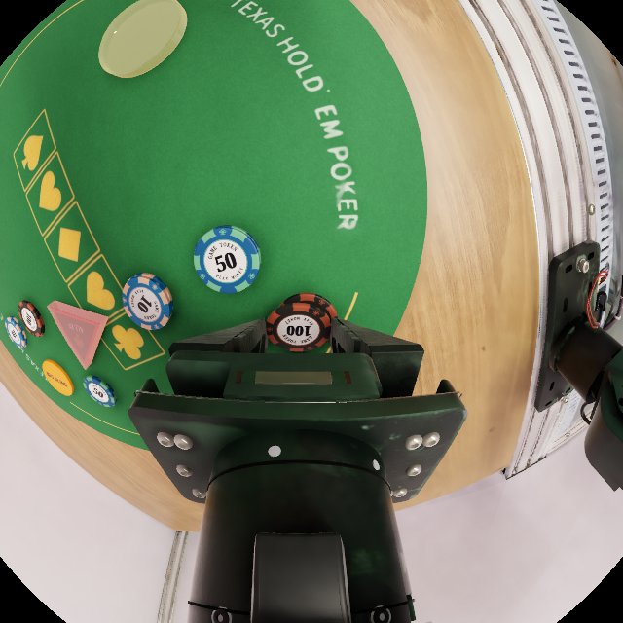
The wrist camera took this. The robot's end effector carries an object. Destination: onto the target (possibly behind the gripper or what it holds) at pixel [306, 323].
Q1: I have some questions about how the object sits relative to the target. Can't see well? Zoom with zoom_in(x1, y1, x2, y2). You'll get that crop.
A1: zoom_in(250, 240, 390, 380)
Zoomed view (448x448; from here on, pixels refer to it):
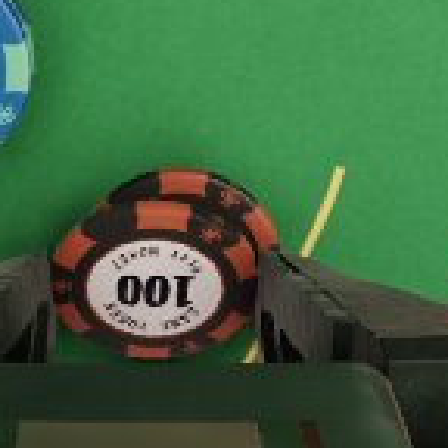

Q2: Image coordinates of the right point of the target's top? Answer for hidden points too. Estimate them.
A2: x=281, y=269

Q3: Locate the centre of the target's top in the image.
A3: x=179, y=266

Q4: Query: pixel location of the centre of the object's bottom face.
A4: x=154, y=279

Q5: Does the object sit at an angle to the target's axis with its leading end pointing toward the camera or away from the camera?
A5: Toward

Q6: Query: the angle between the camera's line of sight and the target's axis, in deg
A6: 30°

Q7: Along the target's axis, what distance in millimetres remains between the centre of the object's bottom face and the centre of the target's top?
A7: 5.2 mm

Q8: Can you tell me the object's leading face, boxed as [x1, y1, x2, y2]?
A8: [50, 198, 259, 347]

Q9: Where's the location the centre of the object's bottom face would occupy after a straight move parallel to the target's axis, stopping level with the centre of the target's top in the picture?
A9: x=155, y=265

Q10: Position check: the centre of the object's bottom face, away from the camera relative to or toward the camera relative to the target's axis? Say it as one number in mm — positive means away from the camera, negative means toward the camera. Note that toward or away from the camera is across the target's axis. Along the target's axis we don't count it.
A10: -0.1

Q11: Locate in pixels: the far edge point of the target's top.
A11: x=176, y=350
